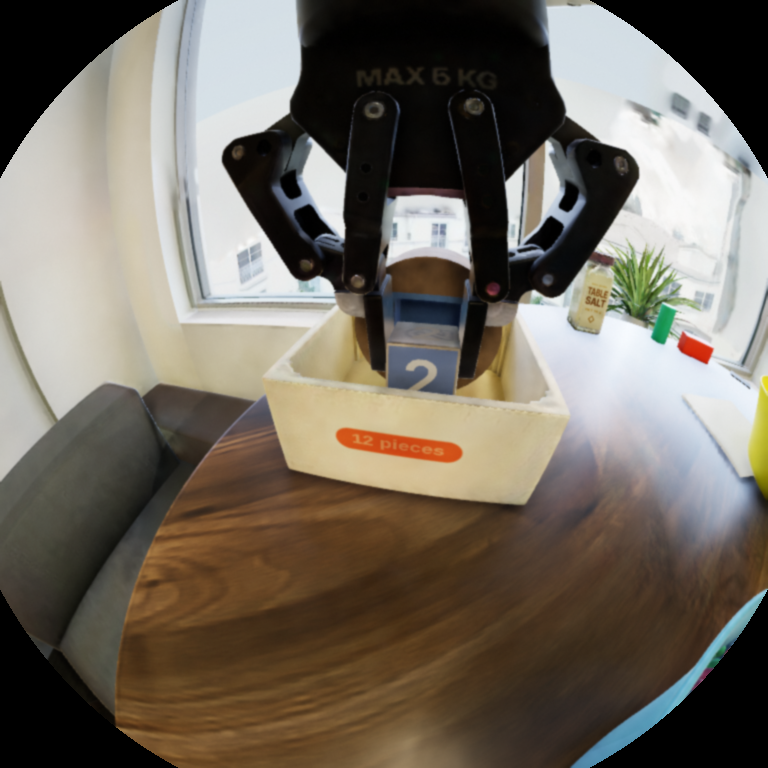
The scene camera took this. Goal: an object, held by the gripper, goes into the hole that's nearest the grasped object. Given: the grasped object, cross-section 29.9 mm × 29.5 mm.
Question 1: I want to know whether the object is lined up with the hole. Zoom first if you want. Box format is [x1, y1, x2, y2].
[380, 270, 540, 430]
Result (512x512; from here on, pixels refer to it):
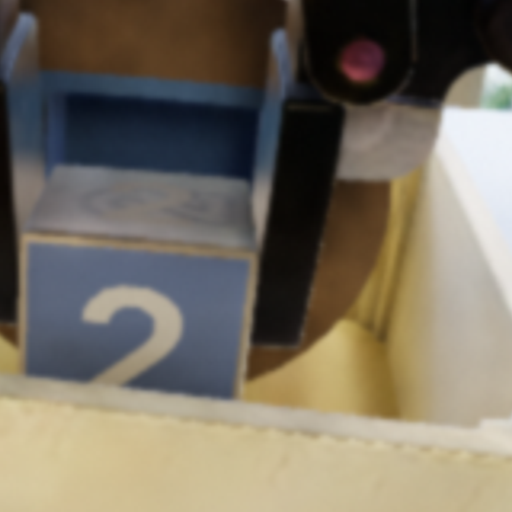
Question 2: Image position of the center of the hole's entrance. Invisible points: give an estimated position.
x=150, y=198
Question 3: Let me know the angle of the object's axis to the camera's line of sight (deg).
23
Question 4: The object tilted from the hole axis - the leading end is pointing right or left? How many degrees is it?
1 degree left
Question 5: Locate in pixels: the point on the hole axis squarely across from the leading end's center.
x=149, y=202
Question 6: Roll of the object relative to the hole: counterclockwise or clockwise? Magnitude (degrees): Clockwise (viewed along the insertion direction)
0 degrees
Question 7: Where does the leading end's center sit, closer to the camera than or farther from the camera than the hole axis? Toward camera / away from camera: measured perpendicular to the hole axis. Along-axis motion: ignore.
Farther
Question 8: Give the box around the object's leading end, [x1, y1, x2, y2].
[48, 161, 250, 352]
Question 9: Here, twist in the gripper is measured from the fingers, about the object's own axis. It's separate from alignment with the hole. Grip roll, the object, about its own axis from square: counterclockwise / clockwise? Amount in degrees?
1 degree clockwise
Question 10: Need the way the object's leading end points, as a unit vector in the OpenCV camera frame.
[0.18, -0.48, 0.86]
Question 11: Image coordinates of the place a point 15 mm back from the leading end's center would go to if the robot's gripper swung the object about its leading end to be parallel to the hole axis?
x=136, y=307
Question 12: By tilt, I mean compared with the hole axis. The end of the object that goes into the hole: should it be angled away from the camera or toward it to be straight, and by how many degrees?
Toward the camera, 5°
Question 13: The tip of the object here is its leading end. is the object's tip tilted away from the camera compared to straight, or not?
yes
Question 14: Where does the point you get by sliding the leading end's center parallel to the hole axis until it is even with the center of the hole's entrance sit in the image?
x=146, y=255
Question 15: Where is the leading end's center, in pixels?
x=145, y=259
